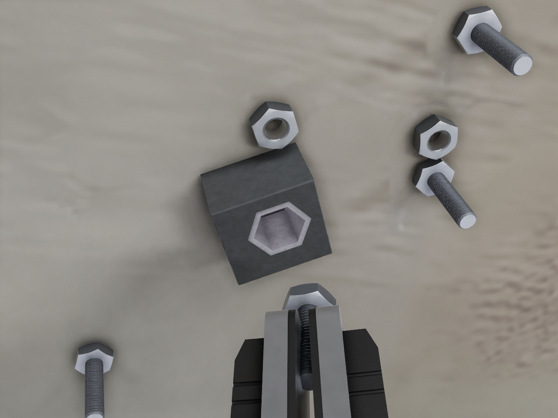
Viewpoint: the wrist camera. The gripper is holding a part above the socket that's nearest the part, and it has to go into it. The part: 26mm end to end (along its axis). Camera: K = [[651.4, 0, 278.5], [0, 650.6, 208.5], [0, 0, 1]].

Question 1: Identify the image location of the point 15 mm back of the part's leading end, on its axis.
(308, 344)
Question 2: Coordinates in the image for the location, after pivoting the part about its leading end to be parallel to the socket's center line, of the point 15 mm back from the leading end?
(326, 348)
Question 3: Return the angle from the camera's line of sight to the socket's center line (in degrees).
40.2
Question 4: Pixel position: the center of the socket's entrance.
(279, 229)
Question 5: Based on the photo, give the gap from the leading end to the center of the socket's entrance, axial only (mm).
30.2
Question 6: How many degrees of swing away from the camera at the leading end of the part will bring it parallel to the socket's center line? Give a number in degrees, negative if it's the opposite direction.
-10.6
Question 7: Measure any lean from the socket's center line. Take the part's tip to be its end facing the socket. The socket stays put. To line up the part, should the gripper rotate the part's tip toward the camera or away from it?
Rotate the tip 10.6° toward the camera.
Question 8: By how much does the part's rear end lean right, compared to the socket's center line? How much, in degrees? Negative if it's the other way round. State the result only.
-13.0
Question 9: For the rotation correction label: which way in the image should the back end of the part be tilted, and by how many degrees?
Right, 13.0°
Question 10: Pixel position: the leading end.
(308, 302)
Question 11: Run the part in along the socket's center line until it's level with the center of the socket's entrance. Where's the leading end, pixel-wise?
(280, 228)
